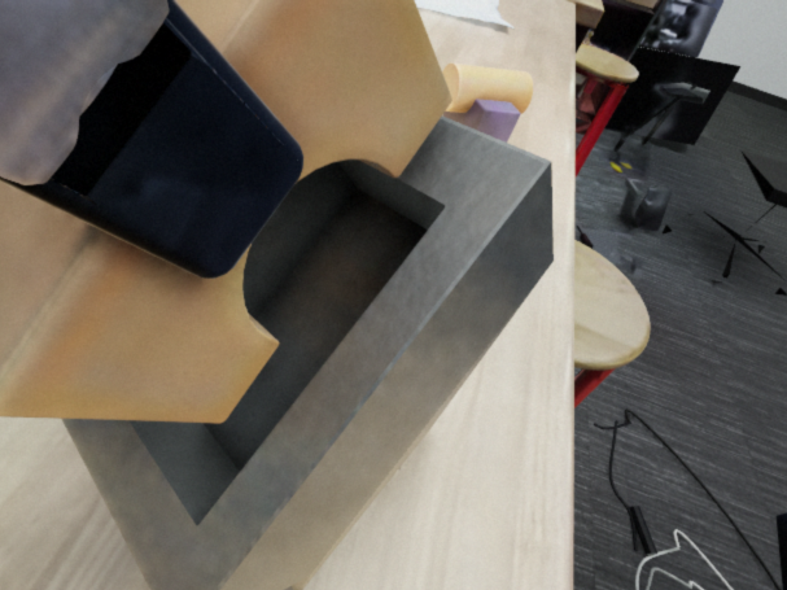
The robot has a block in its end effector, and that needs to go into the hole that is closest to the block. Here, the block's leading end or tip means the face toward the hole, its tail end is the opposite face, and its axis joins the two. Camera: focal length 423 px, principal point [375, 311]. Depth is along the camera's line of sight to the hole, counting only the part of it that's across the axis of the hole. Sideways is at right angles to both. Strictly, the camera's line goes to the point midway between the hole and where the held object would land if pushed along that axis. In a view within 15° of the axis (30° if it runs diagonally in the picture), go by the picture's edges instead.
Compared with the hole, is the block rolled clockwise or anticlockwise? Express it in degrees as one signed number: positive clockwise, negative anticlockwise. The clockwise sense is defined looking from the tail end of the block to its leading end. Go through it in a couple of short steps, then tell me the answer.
Across its leading end, its midline runs from [178, 369] to [383, 74]
Matched to the hole, that would run from [176, 366] to [386, 75]
So it's rolled about 1° anticlockwise
Answer: -1
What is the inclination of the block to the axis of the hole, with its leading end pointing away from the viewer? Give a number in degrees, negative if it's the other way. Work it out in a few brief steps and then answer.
Leading end at [279, 223]
10 mm back along its center line: [247, 200]
If it were straight, that would be at [248, 199]
The difference has a component of 0.9 px away from the viewer
At about 3.68 px/mm, that's 0.9 / 3.68 = 0.2 mm
Its tail end leans asin(0.2 / 10) = 1° that way, so its leading end points toward the viewer
Answer: -1
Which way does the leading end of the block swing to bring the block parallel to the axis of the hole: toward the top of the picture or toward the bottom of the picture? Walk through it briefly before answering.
Leading end at [279, 223]
10 mm back along its center line: [247, 200]
If it were straight, that would be at [248, 199]
The difference has a component of 2.1 px toward the bottom of the picture
At about 5.26 px/mm, that's 2.1 / 5.26 = 0.4 mm
Its tail end leans asin(0.4 / 10) = 2° that way, so its leading end points toward the top of the picture
Answer: down
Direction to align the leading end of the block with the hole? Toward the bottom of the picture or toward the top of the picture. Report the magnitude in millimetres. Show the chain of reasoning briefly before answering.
Leading end at [279, 223], hole at [262, 311]
Gap along the axis ≈ 4.5 mm
Pushed straight in, it lands at [291, 233]
Its miss has a component of 80.9 px toward the top of the picture
Scale that way ≈ 4.64 px/mm
Offset = 80.9 / 4.64 = 17.4 mm
Answer: 17.4 mm down
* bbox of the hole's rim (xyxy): [113, 133, 447, 528]
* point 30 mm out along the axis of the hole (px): [139, 253]
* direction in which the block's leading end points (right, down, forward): [0.42, 0.26, 0.87]
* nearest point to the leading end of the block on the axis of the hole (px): [249, 304]
